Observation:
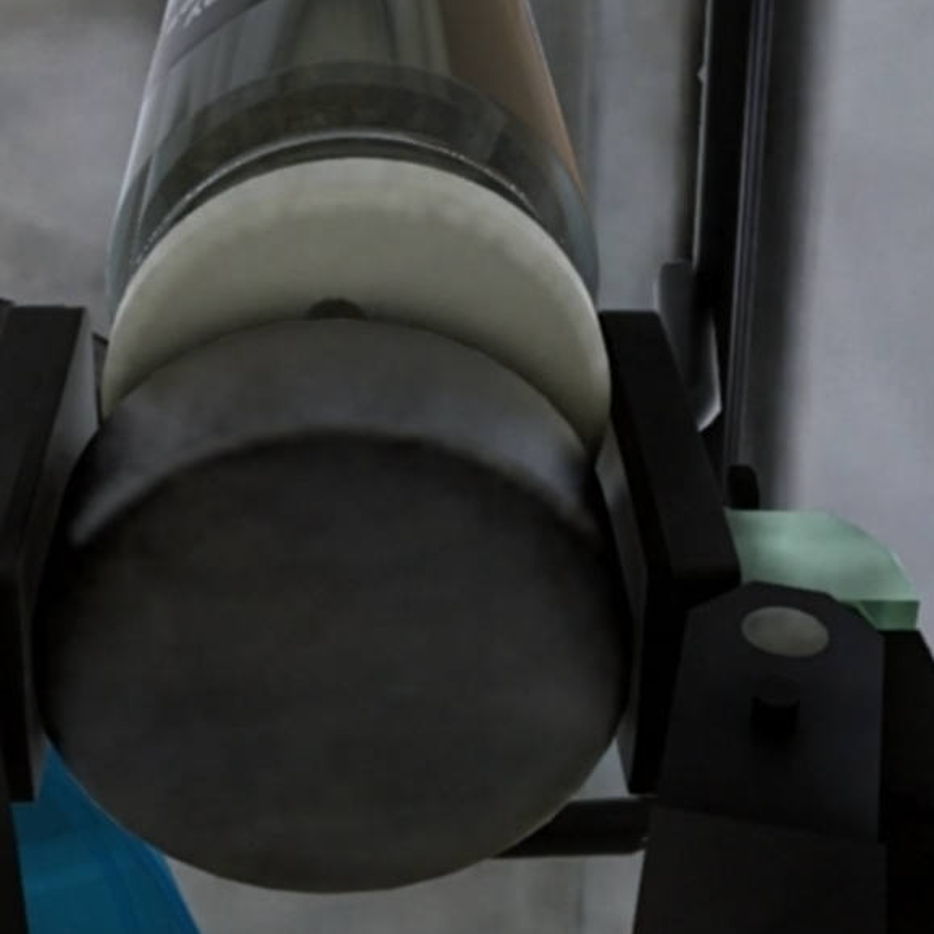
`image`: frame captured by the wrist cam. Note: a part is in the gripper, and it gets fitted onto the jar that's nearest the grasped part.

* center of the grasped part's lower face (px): [335, 554]
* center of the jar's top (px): [357, 419]
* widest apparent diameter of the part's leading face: 552 px
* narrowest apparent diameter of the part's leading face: 449 px
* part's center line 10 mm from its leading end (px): [333, 640]
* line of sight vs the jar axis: 33.9°
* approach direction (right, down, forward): [-0.04, -0.41, 0.91]

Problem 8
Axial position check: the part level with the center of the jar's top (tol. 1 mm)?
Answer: yes
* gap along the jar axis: 0.9 mm
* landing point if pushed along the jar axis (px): [335, 547]
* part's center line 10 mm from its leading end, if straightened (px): [336, 641]

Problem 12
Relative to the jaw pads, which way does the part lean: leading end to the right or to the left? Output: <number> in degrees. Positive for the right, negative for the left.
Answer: 0.4

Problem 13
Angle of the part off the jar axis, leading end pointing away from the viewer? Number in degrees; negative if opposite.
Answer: 0.6

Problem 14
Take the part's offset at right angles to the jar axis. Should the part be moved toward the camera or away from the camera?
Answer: toward the camera

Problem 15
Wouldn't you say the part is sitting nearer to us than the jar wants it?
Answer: No

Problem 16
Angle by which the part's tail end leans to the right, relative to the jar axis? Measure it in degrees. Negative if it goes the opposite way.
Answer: -1.0

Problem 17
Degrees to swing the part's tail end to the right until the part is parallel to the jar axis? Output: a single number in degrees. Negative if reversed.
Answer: 1.0
